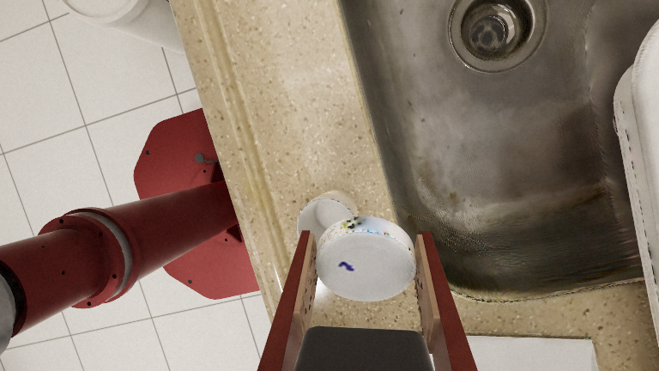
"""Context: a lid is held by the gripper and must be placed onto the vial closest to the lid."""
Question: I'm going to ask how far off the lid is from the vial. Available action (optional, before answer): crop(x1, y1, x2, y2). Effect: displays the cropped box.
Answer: crop(260, 90, 520, 350)
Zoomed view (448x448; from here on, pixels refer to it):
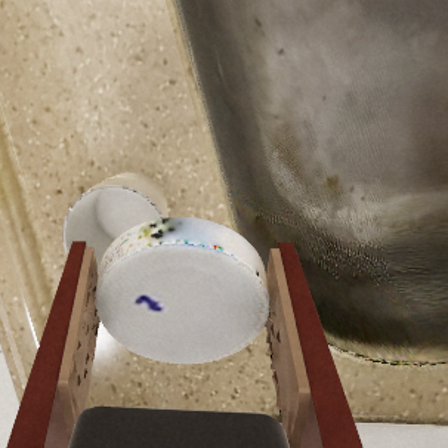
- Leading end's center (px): (180, 280)
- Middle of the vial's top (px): (114, 237)
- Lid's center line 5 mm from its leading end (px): (180, 295)
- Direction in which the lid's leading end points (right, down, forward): [0.09, -0.54, 0.84]
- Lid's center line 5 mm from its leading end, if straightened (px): (180, 287)
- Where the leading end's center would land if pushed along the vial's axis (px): (183, 230)

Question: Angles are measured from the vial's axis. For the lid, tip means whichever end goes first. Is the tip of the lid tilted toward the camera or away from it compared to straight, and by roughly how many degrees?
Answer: Toward the camera, 24°

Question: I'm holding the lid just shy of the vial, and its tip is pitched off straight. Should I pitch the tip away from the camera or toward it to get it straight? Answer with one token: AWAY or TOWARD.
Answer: AWAY

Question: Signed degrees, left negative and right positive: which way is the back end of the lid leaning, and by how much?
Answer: +8°

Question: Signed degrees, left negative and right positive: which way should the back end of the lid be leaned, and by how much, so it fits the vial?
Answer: -8°

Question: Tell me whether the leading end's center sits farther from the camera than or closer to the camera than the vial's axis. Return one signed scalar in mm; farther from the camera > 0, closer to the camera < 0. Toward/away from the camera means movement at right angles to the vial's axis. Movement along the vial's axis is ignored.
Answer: -10.3

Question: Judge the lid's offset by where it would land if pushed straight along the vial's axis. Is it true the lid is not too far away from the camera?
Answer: Yes

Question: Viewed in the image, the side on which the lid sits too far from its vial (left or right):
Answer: Right
